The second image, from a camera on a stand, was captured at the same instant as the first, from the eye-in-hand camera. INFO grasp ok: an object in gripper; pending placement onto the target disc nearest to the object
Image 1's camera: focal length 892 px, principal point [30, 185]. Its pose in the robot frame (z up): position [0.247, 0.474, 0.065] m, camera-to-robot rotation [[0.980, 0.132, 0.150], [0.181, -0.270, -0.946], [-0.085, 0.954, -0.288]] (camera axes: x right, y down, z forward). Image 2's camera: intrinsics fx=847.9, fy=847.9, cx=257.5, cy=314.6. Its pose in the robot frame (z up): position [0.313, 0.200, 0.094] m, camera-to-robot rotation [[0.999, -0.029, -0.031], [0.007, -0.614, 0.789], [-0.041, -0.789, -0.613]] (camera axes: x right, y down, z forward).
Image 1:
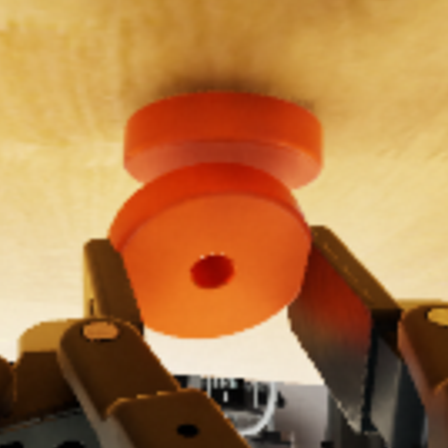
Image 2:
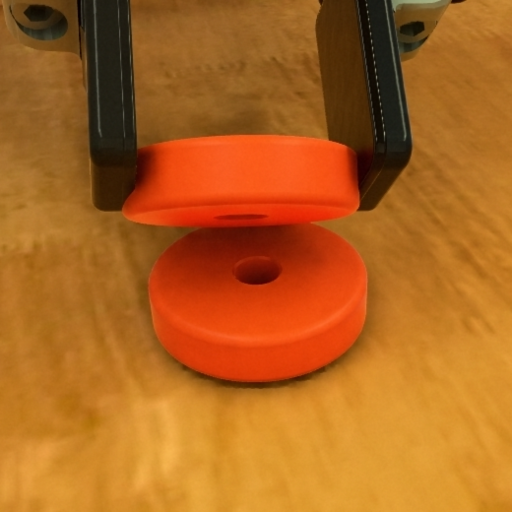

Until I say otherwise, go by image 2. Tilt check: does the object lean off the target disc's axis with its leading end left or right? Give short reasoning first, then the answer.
Leading end at [241, 217]
10 mm back along its center line: [239, 154]
If it were straight, that would be at [237, 160]
The difference has a component of 1.7 px right
At about 6.43 px/mm, that's 1.7 / 6.43 = 0.3 mm
Its back end leans asin(0.3 / 10) = 2° that way, so its leading end points left
=> left

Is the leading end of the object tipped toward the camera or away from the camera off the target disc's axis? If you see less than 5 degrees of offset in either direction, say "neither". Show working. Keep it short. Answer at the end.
If it were straight, the object would be seen about 59° from end-on
It's seen about 96° from end-on
Its back end leans 96 - 59 = 37° away from the camera, so its leading end points toward the camera
=> toward

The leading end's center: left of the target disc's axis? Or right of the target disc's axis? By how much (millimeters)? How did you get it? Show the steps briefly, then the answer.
Leading end at [241, 217], target disc at [257, 270]
Gap along the axis ≈ 12.5 mm
Pushed straight on, it lands at [245, 281]
Its miss has a component of 12.7 px left
Scale that way ≈ 5.89 px/mm
Offset = 12.7 / 5.89 = 2.2 mm
=> left, 2.2 mm

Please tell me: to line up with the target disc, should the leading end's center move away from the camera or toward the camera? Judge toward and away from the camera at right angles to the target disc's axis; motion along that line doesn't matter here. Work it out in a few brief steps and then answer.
Image 2: leading end at [241, 217], target disc at [257, 270]
Image 1: leading end at [202, 238], target disc at [220, 173]
Let g be the gap along the axis, d the offset away from image 2's camera, and s the offset to the right in image 2
s ≈ -2.2 mm
In image 2 it looks 8.5 mm out along the axis: 0.82 g + 0.57 d + 0.01 s = 8.5
In image 1 it looks 12.6 mm out along the axis: 0.95 g - 0.3 d + 0.1 s = 12.6
Solving: g = 12.5 mm, d = -3.1 mm
=> away
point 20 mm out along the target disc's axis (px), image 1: [218, 275]
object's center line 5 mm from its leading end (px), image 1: [208, 255]
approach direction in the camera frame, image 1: [0.08, -0.95, 0.29]
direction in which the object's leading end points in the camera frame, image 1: [-0.04, -0.60, 0.80]
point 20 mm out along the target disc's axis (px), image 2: [251, 165]
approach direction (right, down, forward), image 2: [0.04, 0.79, 0.61]
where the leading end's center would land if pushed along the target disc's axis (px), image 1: [204, 176]

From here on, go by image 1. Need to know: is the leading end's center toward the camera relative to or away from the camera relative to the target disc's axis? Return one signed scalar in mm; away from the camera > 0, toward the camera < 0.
2.2

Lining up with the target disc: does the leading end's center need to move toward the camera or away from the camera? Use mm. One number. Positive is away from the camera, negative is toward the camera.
-2.2
